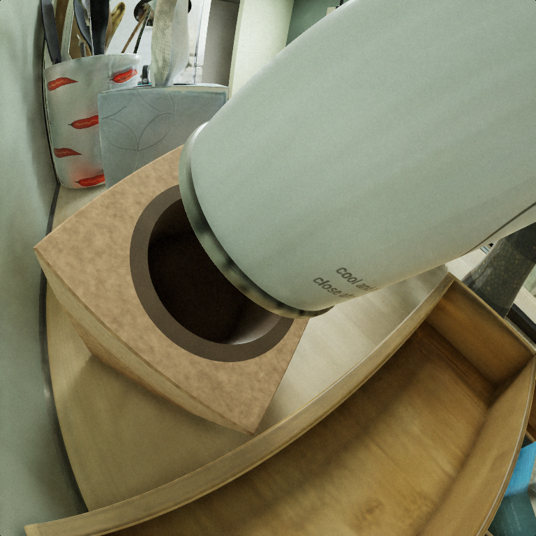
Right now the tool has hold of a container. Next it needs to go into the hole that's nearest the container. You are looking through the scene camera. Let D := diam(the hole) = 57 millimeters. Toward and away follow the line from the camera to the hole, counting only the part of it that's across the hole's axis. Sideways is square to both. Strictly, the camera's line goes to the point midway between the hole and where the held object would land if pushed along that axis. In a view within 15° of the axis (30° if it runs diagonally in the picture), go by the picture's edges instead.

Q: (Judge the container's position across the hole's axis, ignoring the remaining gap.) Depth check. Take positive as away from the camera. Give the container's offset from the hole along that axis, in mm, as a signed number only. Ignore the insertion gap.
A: -6.2
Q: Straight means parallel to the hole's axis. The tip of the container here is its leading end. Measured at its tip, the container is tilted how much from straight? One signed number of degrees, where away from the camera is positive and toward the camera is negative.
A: -8.3°
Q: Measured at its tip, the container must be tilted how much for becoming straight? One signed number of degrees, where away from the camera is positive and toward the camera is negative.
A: +8.3°
